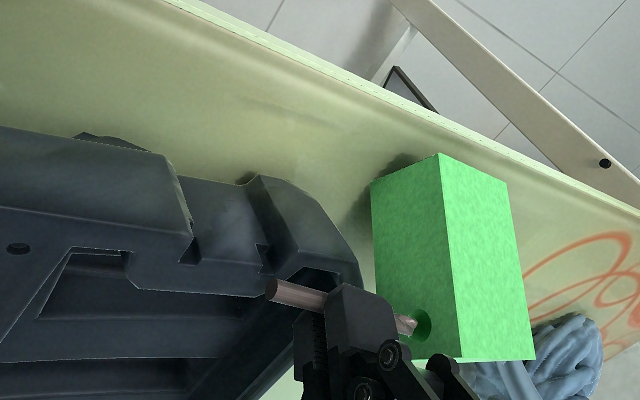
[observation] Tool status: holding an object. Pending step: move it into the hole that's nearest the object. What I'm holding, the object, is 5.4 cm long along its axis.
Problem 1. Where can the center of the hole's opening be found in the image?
(418, 325)

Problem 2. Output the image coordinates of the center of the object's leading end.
(414, 327)

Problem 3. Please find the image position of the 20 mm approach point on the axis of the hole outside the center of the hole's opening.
(375, 322)

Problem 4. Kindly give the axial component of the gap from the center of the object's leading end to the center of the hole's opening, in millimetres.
5

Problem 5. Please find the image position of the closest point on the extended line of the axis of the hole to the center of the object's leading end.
(407, 324)

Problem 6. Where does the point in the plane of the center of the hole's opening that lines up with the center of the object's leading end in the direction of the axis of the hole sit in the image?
(425, 328)

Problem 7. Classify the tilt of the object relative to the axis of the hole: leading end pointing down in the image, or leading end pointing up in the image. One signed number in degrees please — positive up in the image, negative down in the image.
-7

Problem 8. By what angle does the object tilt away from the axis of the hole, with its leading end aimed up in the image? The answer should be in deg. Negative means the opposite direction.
-7

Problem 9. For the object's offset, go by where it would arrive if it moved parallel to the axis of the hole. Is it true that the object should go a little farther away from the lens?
Yes

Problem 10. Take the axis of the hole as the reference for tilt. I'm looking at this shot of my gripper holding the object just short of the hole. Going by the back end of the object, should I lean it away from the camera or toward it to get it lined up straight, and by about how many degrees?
Toward the camera, 2°

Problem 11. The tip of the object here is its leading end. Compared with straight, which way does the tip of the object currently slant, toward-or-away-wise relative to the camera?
Toward the camera

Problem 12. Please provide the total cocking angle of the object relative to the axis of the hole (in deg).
7
